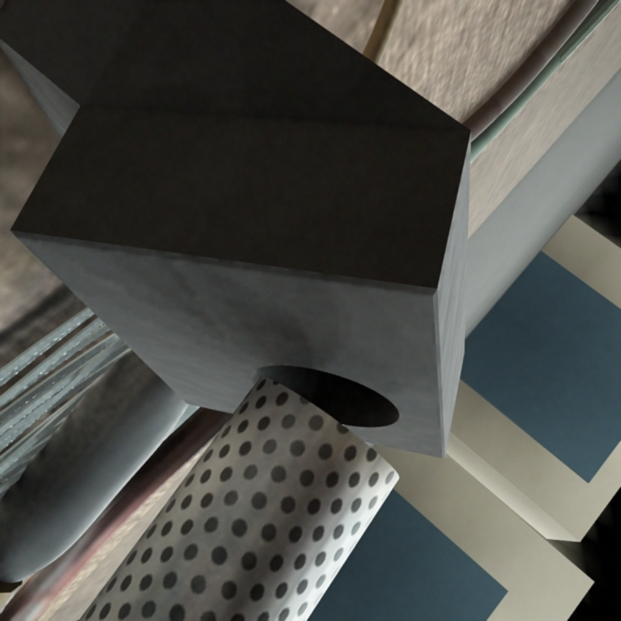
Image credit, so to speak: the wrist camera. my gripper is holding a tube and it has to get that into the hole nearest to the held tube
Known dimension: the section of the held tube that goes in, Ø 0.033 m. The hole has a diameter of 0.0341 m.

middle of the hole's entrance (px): (324, 398)
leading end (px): (327, 427)
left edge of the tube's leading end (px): (260, 378)
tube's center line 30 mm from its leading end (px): (233, 561)
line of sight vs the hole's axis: 72 deg
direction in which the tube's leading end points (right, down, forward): [0.58, -0.77, 0.25]
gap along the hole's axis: 10.3 mm
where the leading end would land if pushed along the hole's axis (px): (340, 379)
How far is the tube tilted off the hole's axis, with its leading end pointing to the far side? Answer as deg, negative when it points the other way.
-8
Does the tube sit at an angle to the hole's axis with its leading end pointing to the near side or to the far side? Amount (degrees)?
near side, 8 deg
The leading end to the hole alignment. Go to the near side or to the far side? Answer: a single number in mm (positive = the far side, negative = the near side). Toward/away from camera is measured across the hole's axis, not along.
+15.1
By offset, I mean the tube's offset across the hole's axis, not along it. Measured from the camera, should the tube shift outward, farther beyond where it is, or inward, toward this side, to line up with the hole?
Outward
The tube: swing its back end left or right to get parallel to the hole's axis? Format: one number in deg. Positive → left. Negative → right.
-20
